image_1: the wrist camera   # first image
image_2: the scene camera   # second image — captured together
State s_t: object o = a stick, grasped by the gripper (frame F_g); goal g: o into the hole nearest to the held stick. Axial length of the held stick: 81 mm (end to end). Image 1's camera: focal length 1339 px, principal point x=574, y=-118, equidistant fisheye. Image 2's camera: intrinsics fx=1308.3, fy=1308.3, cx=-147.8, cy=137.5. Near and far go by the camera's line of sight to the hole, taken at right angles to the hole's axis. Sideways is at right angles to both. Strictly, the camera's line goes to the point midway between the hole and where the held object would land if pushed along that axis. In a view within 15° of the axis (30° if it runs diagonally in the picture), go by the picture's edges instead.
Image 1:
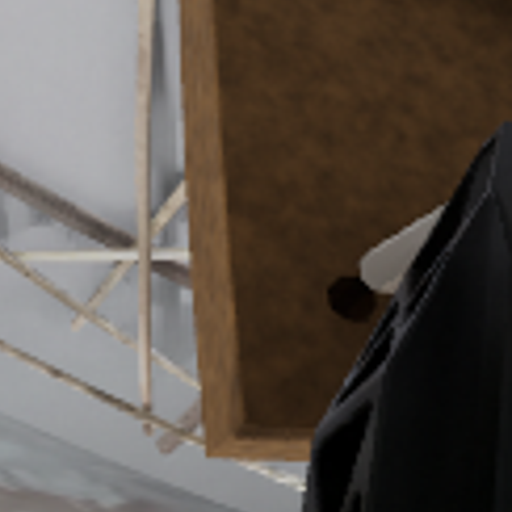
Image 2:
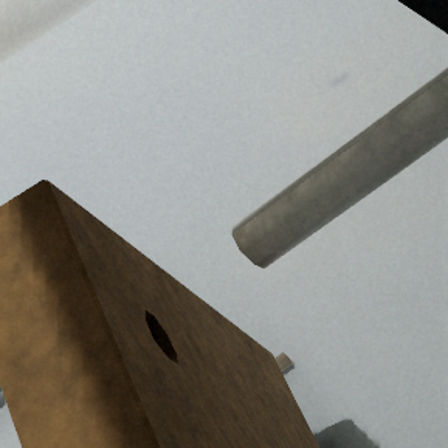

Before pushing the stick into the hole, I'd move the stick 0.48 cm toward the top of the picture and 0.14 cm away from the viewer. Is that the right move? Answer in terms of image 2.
No. That move goes the wrong way. Tilt the stick's back end 6° toward the bottom of the picture and 9° away from the viewer, pivoting on its leading end. Shift the stick 0.48 cm toward the bottom of the picture and 0.14 cm away from the viewer. Then push it straight in.
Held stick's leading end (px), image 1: x=382, y=270
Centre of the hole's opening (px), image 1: x=352, y=298
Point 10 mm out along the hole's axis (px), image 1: x=379, y=271
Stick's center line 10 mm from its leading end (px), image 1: x=412, y=252
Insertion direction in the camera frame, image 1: [-0.52, 0.62, 0.59]
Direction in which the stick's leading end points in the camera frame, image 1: [-0.53, 0.47, 0.71]
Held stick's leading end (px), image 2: x=247, y=248
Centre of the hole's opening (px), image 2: x=161, y=336
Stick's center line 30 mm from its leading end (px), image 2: x=429, y=114
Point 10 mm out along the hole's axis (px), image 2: x=221, y=303
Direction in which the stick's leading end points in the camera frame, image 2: [-0.64, 0.61, 0.46]
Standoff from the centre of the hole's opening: 1.75 cm
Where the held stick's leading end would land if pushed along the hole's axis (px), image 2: x=141, y=308
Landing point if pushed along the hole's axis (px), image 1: x=333, y=317
